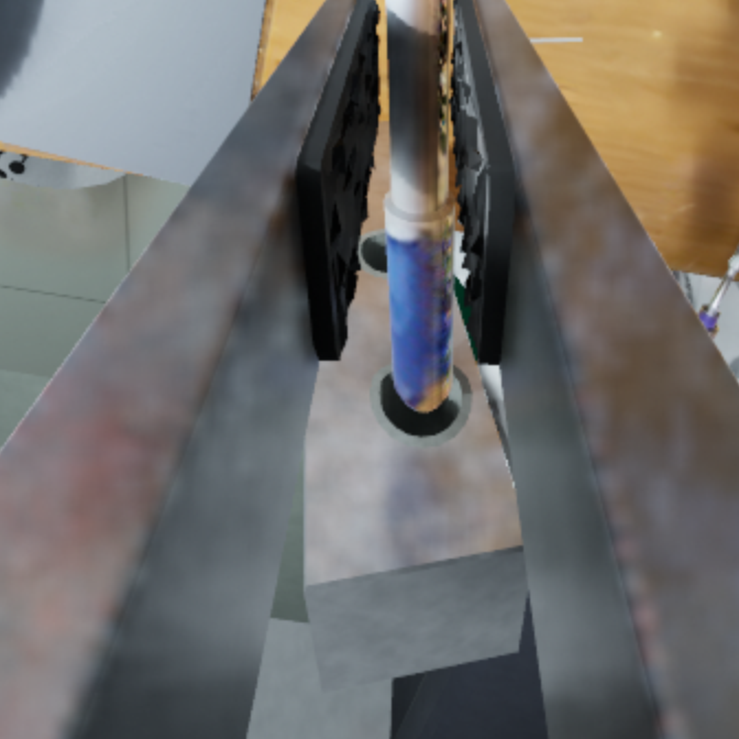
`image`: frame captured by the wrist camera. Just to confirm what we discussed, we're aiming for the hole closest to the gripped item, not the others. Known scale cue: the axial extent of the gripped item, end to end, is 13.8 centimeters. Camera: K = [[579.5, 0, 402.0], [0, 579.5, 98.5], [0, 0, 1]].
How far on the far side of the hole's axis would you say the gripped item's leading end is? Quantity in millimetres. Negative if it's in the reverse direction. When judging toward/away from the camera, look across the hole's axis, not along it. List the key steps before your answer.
Leading end at x=422, y=395, hole at x=420, y=395
Gap along the axis ≈ 4.6 mm
Pushed straight in, it lands at x=422, y=410
Its miss has a component of 15.1 px to the near side
Scale that way ≈ 4.37 px/mm
Offset = 15.1 / 4.37 = 3.5 mm
Answer: -3.5
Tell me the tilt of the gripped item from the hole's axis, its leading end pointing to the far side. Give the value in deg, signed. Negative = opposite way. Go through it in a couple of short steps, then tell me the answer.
If it were straight, the gripped item would be seen about 36° from end-on
It's seen about 41° from end-on
Its back end leans 41 - 36 = 5° to the far side, so its leading end points to the near side
Answer: -5
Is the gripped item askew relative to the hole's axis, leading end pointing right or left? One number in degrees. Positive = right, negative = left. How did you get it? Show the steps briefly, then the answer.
Leading end at x=422, y=395
50 mm back along its center line: x=420, y=182
If it were straight, that would be at x=421, y=194
The difference has a component of 1.2 px left
At about 5.95 px/mm, that's 1.2 / 5.95 = 0.2 mm
Its back end leans asin(0.2 / 50) = 0° that way
Answer: 0
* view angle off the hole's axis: 36°
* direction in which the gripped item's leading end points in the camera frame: [0.02, 0.92, 0.38]
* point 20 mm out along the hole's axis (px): x=419, y=328
